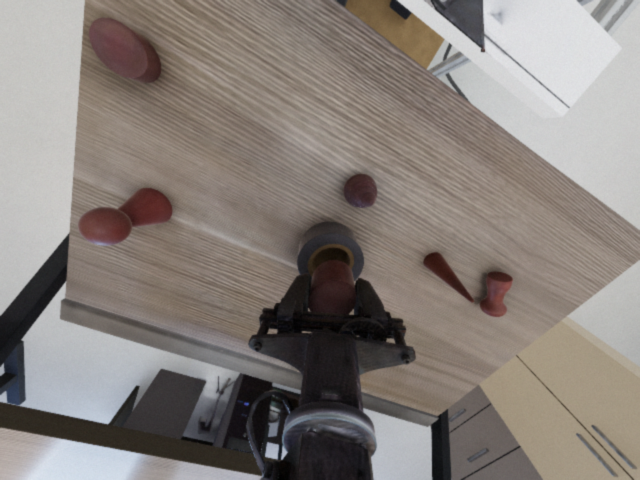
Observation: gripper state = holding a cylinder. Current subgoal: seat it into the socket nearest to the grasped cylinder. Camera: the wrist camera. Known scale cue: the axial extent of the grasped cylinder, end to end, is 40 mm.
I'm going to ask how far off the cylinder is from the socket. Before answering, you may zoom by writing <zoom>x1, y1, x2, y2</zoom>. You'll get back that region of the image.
<zoom>270, 230, 390, 350</zoom>
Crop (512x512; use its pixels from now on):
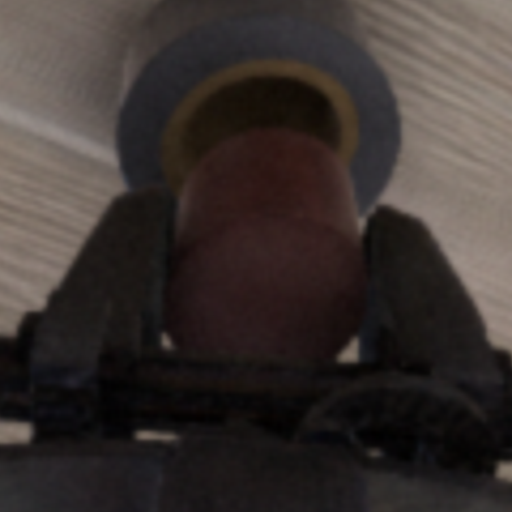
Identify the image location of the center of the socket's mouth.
(259, 145)
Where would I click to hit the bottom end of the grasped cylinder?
(265, 204)
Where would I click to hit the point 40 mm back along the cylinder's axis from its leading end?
(265, 304)
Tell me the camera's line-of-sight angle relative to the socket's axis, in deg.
32 degrees
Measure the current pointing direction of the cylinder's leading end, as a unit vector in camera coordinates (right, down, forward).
[0.05, -0.31, 0.95]
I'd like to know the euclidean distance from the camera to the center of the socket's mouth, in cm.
22.8 cm
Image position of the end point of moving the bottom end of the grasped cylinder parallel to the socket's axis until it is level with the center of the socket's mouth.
(259, 161)
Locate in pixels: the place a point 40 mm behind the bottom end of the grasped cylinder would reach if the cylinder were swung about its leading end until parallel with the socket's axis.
(281, 325)
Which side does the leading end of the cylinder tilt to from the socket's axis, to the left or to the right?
right
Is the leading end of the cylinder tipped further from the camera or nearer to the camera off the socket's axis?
further
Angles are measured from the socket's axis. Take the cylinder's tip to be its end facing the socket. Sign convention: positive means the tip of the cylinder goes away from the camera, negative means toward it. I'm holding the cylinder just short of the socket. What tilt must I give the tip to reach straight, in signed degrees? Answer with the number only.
-8
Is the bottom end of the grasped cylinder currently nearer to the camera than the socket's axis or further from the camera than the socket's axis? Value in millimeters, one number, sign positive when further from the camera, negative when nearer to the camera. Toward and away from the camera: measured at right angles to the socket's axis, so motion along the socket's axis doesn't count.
4.6
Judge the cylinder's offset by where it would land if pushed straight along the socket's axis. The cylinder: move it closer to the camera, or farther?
Closer
